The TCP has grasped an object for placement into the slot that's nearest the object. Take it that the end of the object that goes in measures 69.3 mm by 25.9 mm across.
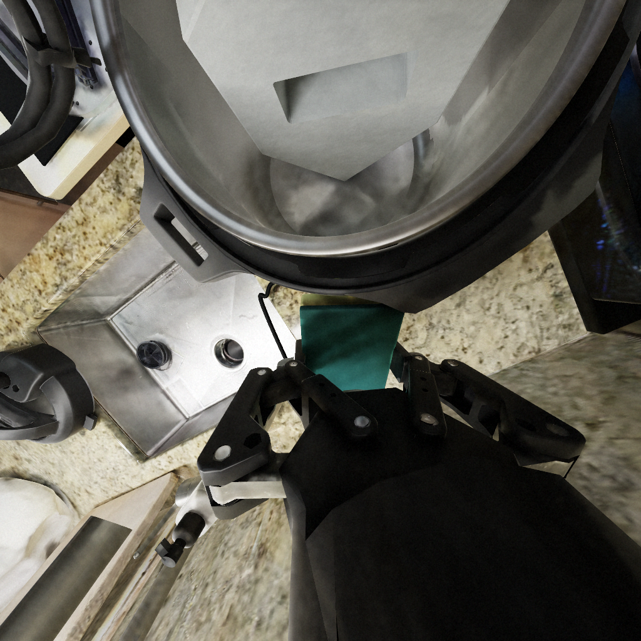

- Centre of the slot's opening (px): x=343, y=93
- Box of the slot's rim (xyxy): [272, 47, 421, 124]
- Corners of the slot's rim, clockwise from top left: x=272, y=82, x=421, y=47, x=403, y=101, x=288, y=124
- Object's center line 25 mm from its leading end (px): x=347, y=329
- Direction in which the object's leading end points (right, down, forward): [-0.01, -0.85, -0.53]
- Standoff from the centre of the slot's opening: 113 mm
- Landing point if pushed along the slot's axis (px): x=343, y=93
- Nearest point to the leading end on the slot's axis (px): x=350, y=299
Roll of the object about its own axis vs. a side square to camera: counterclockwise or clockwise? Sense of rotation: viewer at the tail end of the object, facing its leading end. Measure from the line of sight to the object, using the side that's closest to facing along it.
Clockwise
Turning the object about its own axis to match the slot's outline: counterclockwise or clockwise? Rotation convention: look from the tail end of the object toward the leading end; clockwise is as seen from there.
Counterclockwise
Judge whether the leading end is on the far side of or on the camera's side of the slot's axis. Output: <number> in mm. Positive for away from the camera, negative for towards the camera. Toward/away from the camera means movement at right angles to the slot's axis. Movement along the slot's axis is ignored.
0
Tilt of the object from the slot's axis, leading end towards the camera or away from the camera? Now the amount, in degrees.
19 deg towards
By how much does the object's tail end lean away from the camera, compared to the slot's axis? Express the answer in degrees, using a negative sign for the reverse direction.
19
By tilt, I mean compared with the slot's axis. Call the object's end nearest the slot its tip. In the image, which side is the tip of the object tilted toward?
Right
